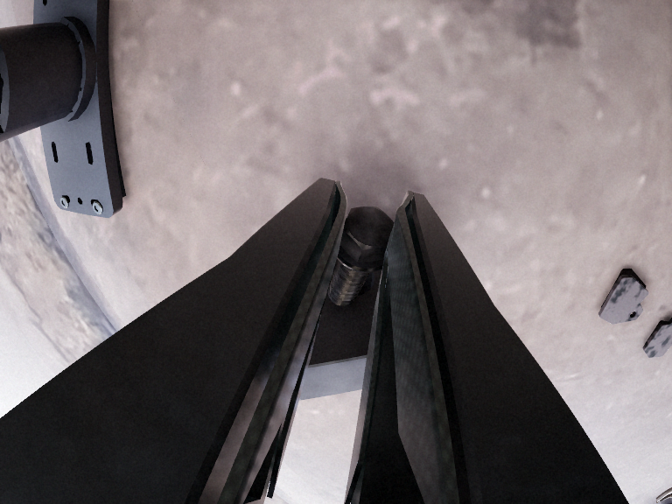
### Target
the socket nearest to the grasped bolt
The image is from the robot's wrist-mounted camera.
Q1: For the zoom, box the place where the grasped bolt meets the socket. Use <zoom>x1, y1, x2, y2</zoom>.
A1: <zoom>250, 170, 440, 360</zoom>
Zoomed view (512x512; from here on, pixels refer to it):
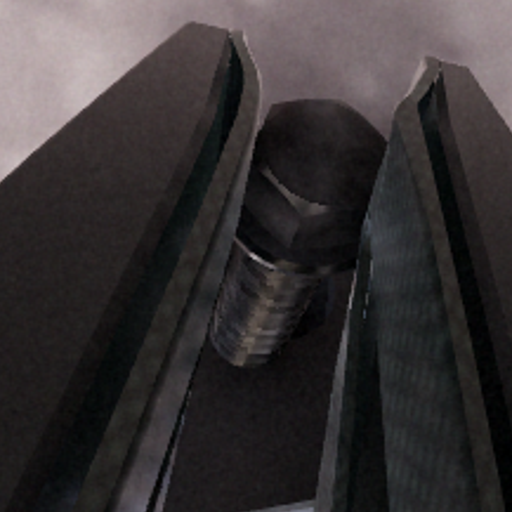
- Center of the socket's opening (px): [273, 290]
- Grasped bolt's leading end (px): [248, 331]
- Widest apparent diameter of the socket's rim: 125 px
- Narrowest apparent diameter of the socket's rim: 98 px
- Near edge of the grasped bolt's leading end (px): [246, 369]
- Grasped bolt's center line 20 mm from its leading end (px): [287, 241]
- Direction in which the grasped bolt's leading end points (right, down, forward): [-0.15, 0.50, 0.85]
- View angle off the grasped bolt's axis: 26 degrees
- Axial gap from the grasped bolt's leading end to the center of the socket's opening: 1.7 mm
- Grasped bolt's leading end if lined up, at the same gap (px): [273, 281]
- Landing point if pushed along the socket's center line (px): [248, 340]
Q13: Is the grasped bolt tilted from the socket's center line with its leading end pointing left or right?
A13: Left
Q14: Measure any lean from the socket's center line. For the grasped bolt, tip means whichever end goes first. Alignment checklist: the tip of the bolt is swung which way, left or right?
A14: left
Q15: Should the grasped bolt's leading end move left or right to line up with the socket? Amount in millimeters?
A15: 2.7 mm right
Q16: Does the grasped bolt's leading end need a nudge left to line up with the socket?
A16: No
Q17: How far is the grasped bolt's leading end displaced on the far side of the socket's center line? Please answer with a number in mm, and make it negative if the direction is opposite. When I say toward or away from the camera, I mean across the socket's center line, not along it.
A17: -6.9
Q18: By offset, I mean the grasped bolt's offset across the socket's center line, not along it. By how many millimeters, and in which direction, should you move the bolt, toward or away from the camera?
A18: 6.9 mm away from the camera
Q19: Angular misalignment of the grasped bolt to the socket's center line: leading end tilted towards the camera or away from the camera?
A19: Away
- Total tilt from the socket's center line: 15 degrees
